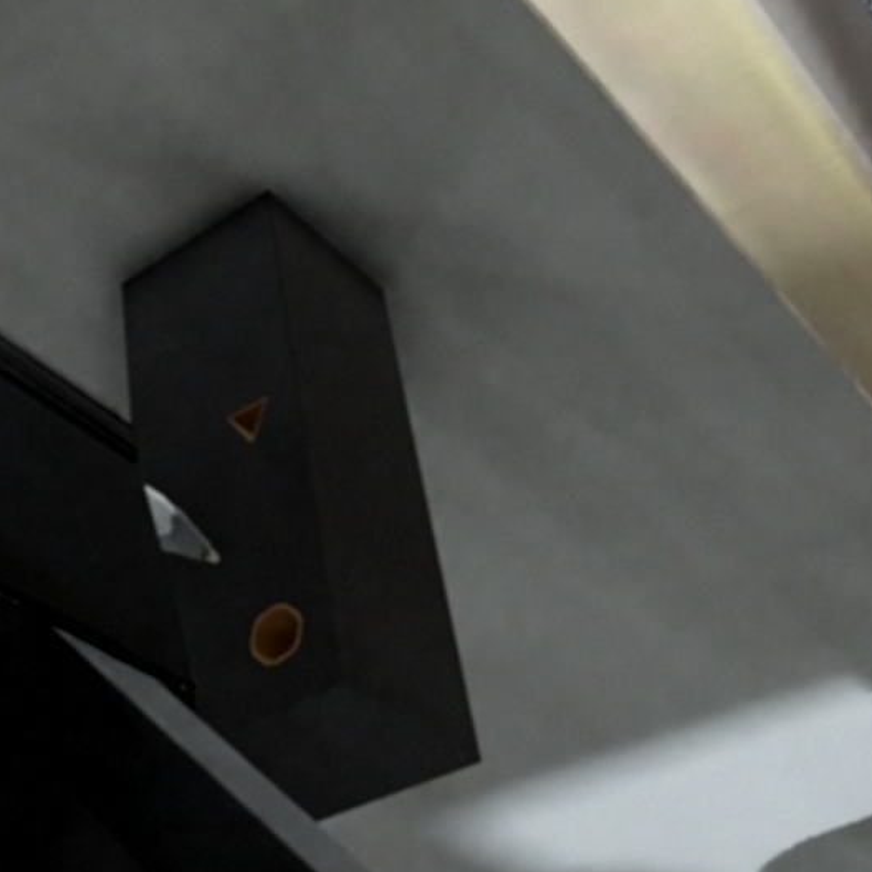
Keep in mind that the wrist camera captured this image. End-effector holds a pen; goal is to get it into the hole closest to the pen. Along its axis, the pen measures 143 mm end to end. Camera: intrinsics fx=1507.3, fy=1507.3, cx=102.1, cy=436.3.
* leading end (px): (216, 559)
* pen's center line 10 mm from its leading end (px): (175, 533)
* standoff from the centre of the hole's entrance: 14.2 mm
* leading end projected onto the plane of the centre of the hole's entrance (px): (271, 592)
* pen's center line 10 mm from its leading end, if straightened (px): (175, 534)
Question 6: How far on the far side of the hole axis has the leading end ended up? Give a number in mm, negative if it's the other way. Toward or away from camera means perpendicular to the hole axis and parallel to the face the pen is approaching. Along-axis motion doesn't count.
5.5
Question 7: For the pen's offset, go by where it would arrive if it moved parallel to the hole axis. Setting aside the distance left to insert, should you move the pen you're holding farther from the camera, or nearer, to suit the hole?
Nearer
